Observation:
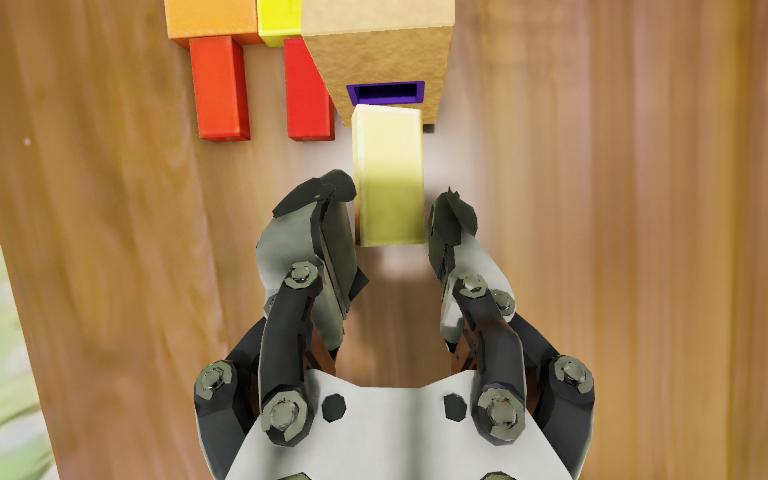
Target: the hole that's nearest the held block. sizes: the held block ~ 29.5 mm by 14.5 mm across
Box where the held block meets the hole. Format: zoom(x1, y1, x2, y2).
zoom(230, 0, 570, 340)
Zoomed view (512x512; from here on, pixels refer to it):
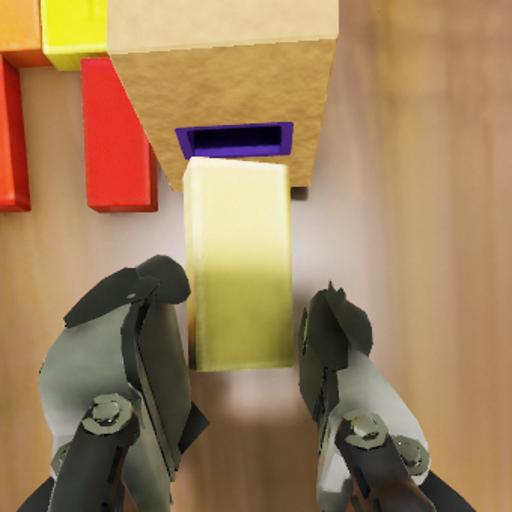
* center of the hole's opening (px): (235, 142)
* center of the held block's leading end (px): (235, 169)
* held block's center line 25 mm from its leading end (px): (237, 253)
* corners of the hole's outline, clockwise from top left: (185, 130), (282, 125), (281, 152), (194, 157)
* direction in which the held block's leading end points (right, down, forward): [-0.03, -1.00, -0.03]
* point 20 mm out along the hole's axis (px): (235, 200)
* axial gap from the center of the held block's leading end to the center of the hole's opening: 16.2 mm
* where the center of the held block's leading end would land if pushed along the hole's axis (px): (235, 118)
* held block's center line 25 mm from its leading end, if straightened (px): (235, 251)
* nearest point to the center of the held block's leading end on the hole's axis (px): (235, 189)

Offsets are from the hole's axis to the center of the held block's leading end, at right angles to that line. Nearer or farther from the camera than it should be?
nearer

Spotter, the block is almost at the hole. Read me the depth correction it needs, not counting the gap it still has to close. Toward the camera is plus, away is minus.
-12.4 mm

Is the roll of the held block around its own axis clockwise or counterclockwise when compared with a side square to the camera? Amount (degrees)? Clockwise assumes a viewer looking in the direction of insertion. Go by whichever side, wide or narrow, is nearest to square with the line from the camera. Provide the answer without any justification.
16° clockwise

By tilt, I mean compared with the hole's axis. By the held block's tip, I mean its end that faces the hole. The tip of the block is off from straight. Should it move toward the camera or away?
away

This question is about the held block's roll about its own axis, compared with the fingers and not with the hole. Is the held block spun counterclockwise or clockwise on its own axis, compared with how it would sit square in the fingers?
clockwise

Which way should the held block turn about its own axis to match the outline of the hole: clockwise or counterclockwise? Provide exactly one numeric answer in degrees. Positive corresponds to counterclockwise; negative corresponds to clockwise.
+20

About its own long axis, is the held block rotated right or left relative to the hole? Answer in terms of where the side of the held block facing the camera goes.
right

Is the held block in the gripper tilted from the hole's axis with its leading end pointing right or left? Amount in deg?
1° left

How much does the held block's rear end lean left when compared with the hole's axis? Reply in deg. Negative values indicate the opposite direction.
-1
